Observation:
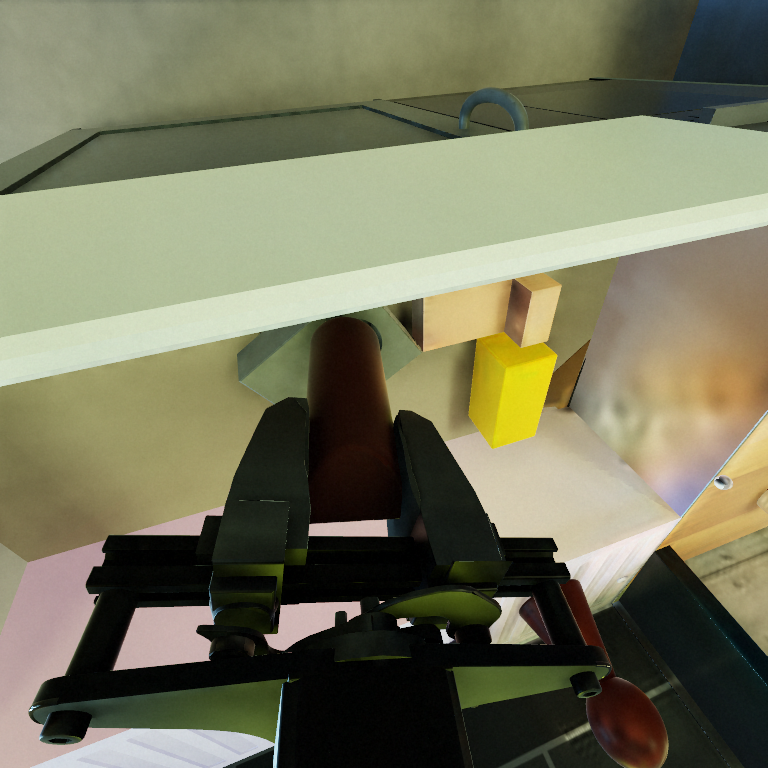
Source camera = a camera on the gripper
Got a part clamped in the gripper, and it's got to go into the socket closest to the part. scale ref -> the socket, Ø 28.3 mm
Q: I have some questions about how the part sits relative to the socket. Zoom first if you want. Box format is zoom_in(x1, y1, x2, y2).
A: zoom_in(190, 290, 550, 650)
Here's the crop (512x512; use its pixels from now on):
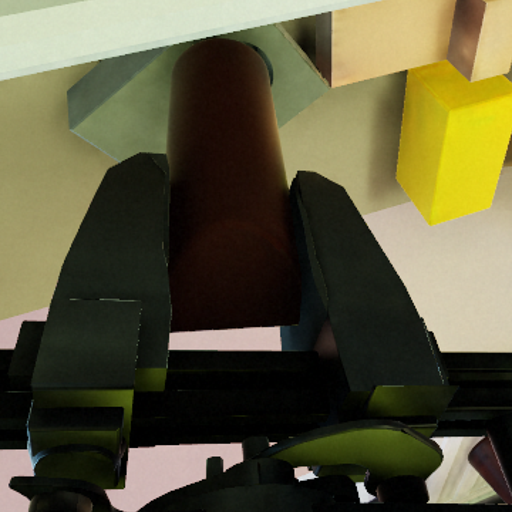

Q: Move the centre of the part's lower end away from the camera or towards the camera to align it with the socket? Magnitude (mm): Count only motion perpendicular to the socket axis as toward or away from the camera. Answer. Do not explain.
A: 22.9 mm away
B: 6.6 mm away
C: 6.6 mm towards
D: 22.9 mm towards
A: B

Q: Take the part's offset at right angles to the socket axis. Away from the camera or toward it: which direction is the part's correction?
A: Away from the camera.

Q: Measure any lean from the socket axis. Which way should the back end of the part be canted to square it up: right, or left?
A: It should be canted right.

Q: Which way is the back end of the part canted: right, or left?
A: It's canted left.

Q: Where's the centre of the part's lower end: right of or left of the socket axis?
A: Left

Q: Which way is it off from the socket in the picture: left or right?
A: Left

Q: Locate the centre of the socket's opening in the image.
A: (227, 83)

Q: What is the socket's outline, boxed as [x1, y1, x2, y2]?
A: [178, 40, 273, 122]

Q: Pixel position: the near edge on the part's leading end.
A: (202, 39)

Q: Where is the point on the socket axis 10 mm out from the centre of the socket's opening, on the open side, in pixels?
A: (236, 103)

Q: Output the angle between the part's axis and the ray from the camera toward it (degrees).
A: 34°

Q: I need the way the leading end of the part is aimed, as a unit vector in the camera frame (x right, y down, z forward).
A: [-0.11, -0.64, 0.76]

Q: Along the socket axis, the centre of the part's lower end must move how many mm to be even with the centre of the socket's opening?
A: 6.0 mm

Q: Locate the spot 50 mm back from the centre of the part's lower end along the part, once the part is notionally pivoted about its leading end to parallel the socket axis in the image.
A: (276, 207)

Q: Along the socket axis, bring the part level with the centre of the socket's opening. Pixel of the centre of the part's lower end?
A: (215, 68)

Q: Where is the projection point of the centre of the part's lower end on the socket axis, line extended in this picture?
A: (232, 95)
